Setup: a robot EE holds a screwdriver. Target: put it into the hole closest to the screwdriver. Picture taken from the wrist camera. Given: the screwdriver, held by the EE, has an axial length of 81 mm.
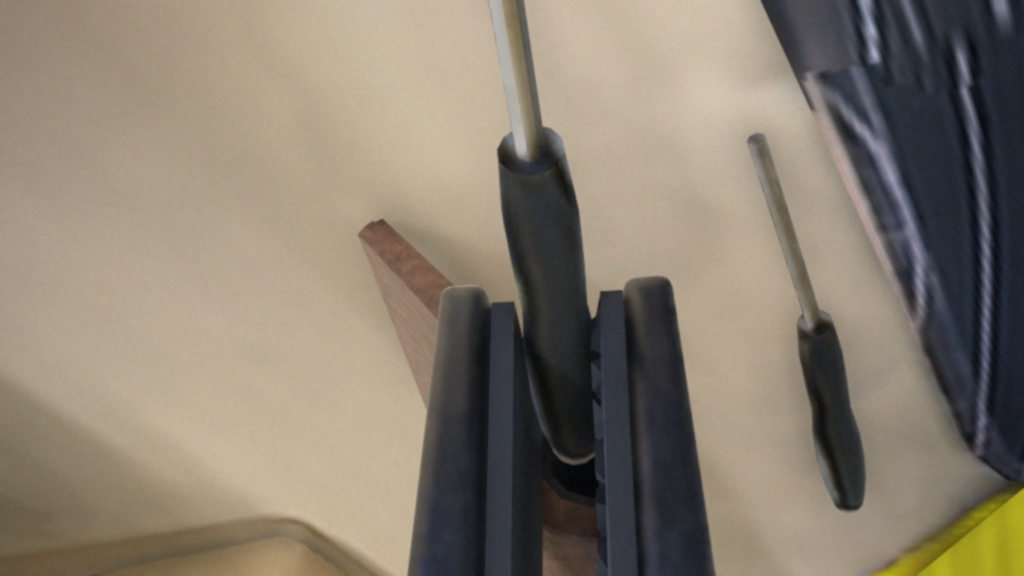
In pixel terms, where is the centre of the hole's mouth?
[597, 452]
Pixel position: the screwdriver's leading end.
[575, 443]
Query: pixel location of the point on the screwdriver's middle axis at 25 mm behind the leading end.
[555, 315]
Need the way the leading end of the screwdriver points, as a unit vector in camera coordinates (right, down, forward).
[0.12, 0.57, 0.82]
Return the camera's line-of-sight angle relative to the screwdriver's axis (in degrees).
26°
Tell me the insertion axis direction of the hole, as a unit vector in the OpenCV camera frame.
[0.15, 0.64, 0.75]
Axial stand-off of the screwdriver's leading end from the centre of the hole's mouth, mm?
2.8 mm
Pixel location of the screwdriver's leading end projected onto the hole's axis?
[595, 438]
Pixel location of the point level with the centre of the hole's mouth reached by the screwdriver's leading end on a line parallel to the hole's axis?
[578, 457]
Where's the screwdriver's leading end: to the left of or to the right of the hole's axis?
Left
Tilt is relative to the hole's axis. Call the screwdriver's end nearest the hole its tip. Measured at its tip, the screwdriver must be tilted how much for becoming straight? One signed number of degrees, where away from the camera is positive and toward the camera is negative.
-6°
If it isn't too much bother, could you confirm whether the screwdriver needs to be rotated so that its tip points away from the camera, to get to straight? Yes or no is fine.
No
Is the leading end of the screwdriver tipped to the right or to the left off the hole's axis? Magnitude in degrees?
Left, 1°
